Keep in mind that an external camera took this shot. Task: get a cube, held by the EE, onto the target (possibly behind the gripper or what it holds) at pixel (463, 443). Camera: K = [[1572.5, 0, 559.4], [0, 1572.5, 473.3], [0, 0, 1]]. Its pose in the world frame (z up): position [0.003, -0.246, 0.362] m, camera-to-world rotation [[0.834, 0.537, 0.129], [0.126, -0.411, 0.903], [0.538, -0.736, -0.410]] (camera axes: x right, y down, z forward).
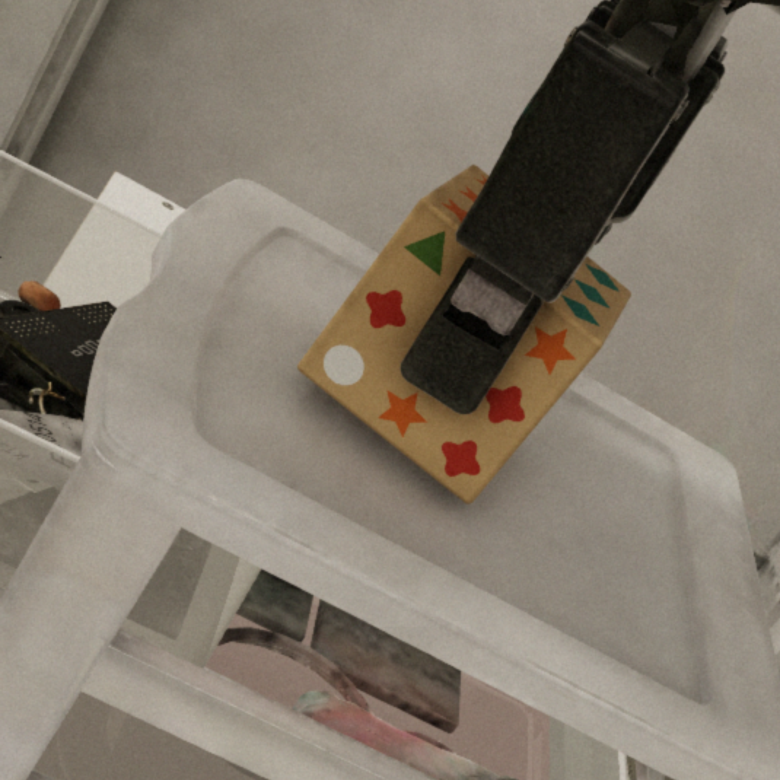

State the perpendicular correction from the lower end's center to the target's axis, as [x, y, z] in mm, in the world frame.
[18.4, 6.5, 0.0]
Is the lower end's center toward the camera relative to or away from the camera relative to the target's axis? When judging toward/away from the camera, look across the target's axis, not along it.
toward
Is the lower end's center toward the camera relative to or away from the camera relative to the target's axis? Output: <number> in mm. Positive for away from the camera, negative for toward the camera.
-7
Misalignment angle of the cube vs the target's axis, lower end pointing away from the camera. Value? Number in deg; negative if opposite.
-2.5
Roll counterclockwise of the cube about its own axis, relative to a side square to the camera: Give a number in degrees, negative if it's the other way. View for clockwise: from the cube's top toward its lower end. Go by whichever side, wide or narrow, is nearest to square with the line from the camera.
-1.4
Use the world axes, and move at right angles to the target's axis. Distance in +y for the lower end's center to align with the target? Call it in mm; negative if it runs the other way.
+6
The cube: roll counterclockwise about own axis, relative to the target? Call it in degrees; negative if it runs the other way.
-13.8
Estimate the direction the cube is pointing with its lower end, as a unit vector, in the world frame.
[-0.08, -0.04, -1.00]
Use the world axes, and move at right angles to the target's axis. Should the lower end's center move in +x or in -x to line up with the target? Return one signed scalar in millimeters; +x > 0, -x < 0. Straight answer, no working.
+18
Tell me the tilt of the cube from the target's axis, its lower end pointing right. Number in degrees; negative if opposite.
-4.3
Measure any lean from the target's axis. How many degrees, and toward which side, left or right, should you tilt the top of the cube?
4.3 degrees, left
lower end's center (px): [410, 406]
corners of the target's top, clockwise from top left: [257, 217], [674, 455], [710, 715], [157, 427]
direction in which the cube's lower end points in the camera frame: [-0.60, 0.71, 0.36]
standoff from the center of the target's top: 4 mm
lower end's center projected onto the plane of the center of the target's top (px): [403, 417]
